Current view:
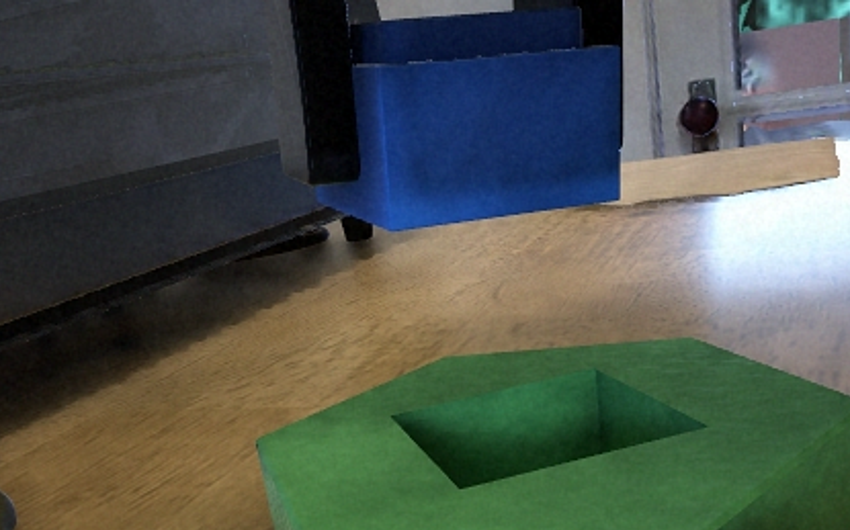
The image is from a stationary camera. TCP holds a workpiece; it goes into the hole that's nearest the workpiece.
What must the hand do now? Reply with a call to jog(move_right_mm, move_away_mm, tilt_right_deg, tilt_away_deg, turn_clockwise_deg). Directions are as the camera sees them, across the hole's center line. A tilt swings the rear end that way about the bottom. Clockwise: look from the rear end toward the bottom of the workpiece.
jog(6.6, -10.7, -5, 2, 5)
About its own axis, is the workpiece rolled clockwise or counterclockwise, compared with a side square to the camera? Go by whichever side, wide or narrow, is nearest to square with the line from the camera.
counterclockwise
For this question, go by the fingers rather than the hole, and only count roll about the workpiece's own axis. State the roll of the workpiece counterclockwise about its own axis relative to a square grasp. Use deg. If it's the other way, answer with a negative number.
5
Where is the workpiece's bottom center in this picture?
(459, 201)
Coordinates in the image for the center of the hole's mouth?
(535, 420)
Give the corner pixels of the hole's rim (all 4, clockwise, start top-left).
(389, 416), (594, 368), (709, 426), (459, 489)
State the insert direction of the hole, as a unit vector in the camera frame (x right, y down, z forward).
[0.16, 0.94, 0.30]
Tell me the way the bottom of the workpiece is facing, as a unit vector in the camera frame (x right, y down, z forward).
[0.07, 0.94, 0.34]
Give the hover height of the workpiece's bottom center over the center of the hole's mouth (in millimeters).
29.8 mm
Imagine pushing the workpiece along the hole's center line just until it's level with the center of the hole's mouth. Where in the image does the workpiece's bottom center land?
(486, 402)
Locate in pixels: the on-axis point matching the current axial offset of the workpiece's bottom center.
(509, 204)
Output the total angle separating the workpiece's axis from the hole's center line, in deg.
5 degrees
